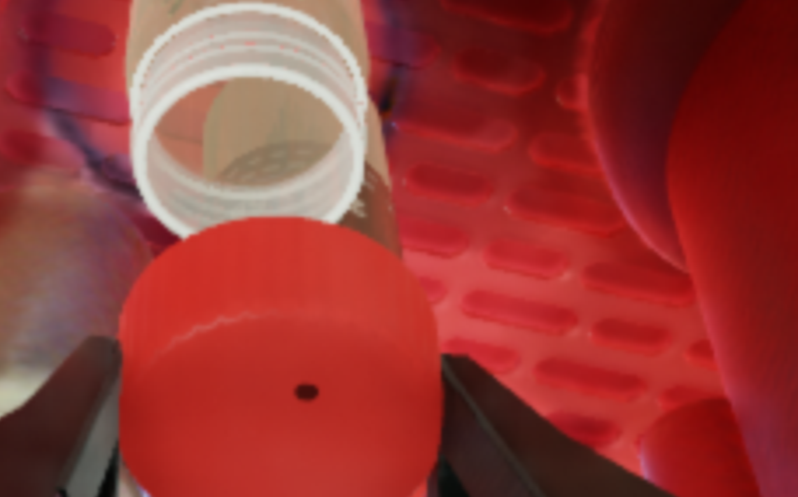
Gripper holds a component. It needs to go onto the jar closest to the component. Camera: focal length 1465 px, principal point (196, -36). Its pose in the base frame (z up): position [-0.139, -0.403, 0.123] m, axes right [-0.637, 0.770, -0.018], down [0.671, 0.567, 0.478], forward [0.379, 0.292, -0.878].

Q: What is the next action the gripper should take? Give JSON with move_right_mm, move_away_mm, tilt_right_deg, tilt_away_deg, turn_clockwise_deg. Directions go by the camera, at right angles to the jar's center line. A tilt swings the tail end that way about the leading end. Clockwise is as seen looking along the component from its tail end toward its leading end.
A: {"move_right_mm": -3.1, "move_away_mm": -8.8, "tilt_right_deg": 1, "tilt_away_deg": 0, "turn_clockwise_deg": 0}

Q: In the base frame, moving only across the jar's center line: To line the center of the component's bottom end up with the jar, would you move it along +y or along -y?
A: -y

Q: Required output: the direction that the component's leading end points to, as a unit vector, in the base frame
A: [-0.01, 0.01, -1.00]

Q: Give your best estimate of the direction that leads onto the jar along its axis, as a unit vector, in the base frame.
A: [0.00, 0.00, -1.00]

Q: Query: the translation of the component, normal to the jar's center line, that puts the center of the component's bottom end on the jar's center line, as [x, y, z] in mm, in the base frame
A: [-4.4, -8.3, 0.0]

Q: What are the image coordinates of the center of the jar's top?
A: (249, 165)

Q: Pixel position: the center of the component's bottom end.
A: (277, 340)

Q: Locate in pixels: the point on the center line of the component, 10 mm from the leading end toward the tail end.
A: (278, 395)

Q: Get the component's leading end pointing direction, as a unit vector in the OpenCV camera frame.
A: [0.03, -0.48, 0.88]

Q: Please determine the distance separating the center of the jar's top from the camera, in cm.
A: 21.9 cm

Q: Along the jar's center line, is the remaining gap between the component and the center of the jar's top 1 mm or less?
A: no

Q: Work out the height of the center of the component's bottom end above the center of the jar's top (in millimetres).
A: 27.5

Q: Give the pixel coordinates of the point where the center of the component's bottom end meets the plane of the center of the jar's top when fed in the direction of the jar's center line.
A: (271, 212)
